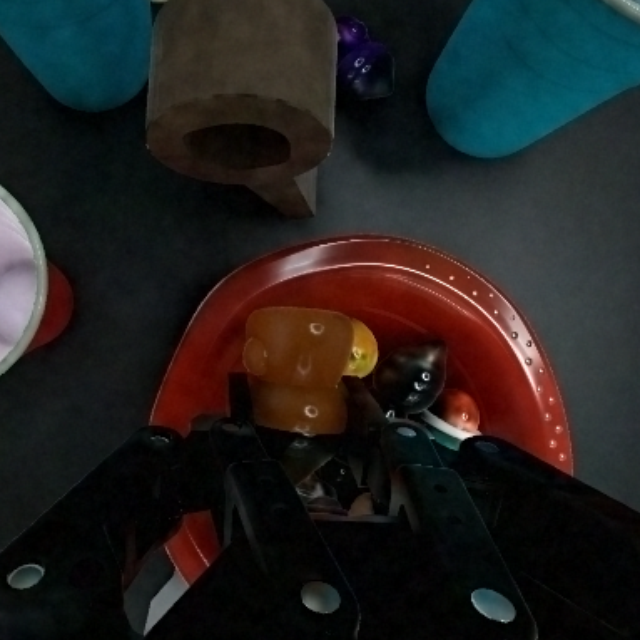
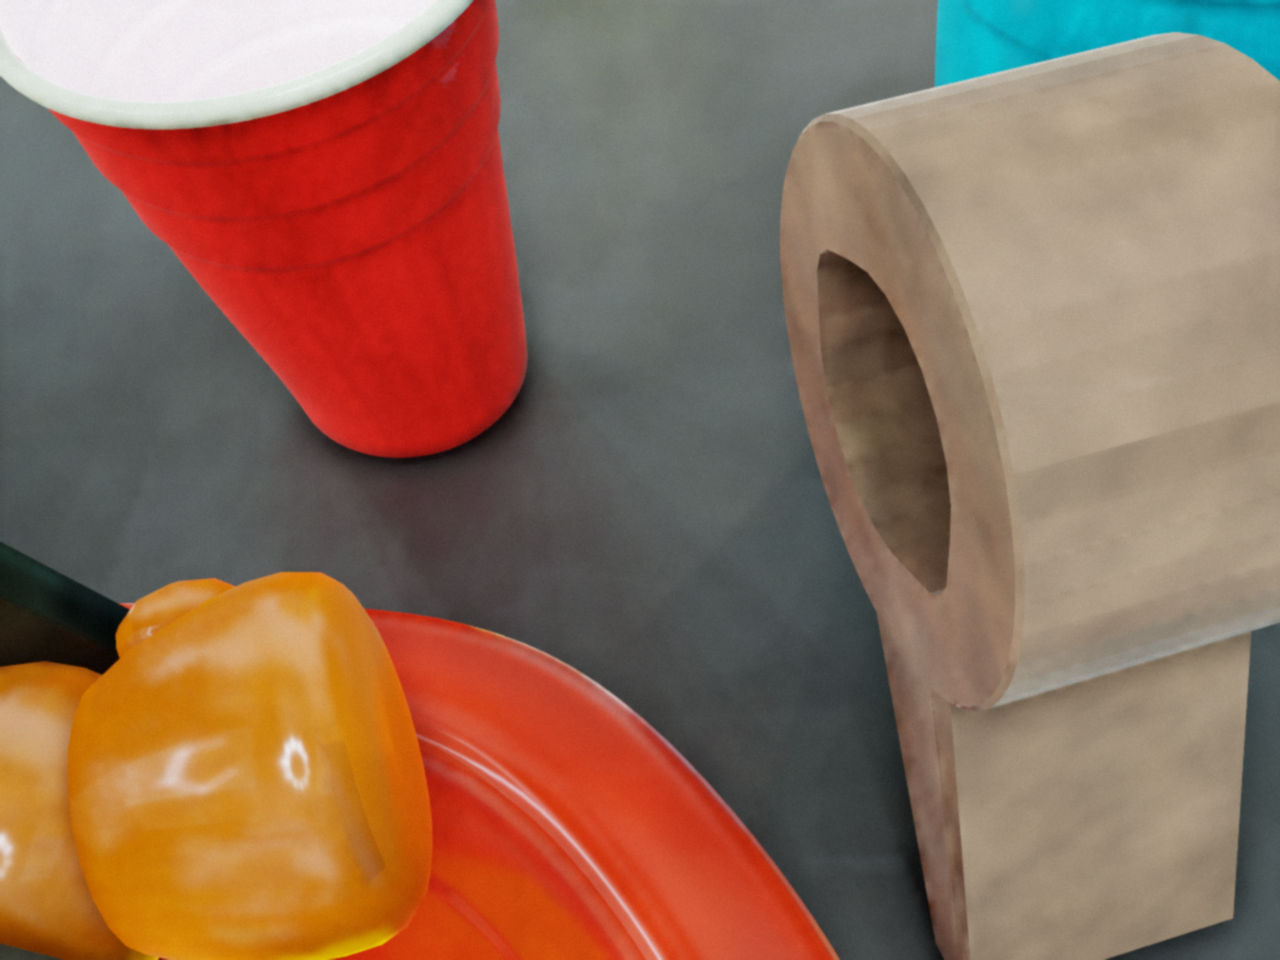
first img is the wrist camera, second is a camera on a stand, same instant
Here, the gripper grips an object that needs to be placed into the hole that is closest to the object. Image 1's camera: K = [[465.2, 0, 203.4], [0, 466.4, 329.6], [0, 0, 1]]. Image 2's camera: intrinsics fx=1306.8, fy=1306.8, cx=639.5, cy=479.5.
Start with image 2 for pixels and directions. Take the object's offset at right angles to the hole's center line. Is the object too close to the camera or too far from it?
Too close
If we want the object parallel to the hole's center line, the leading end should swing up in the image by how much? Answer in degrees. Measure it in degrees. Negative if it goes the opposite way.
-1
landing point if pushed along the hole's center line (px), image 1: (305, 147)
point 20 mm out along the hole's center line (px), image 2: (708, 464)
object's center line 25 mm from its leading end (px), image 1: (294, 380)
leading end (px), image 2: (399, 731)
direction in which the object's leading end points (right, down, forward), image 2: [0.96, -0.28, 0.07]
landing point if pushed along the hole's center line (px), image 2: (973, 569)
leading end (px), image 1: (298, 308)
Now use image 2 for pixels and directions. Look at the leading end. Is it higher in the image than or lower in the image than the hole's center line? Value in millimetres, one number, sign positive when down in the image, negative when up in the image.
17.9
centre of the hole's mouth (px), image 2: (877, 419)
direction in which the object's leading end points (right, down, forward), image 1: [0.06, -1.00, 0.03]
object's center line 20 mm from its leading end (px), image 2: (191, 794)
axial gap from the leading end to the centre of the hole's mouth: 58.0 mm
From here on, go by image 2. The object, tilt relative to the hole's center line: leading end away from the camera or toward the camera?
toward
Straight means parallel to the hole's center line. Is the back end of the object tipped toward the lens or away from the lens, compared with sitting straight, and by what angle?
Away from the lens, 2°
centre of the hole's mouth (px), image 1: (237, 149)
